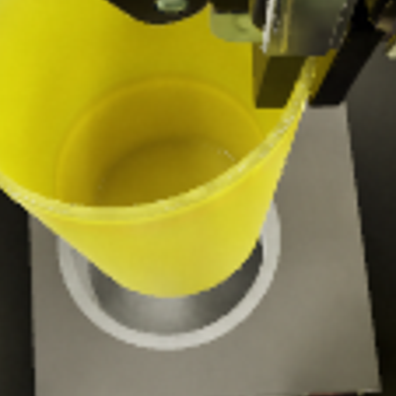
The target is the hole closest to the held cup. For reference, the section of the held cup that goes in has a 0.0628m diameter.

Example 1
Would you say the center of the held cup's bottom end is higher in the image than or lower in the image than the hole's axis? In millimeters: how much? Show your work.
Lower end at [172, 214], hole at [166, 237]
Gap along the axis ≈ 14.1 mm
Pushed straight in, it lands at [176, 225]
Its miss has a component of 11.9 px up in the image
Scale that way ≈ 2.99 px/mm
Offset = 11.9 / 2.99 = 4.0 mm
So: higher, 4.0 mm
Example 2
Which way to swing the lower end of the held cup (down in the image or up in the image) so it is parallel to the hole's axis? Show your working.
Lower end at [172, 214]
50 mm back along its center line: [148, 129]
If it were straight, that would be at [154, 160]
The difference has a component of 32.4 px up in the image
At about 3.88 px/mm, that's 32.4 / 3.88 = 8.4 mm
Its top leans asin(8.4 / 50) = 10° that way, so its lower end points down in the image
So: up
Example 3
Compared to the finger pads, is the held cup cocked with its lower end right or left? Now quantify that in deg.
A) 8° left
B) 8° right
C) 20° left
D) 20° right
B
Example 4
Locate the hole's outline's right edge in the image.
[265, 234]
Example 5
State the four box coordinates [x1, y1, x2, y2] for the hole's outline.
[70, 145, 265, 334]
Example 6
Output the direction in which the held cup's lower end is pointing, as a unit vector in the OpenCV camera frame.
[0.18, 0.35, 0.92]
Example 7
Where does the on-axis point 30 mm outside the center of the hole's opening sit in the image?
[156, 213]
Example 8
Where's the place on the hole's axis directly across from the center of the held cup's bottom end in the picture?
[162, 227]
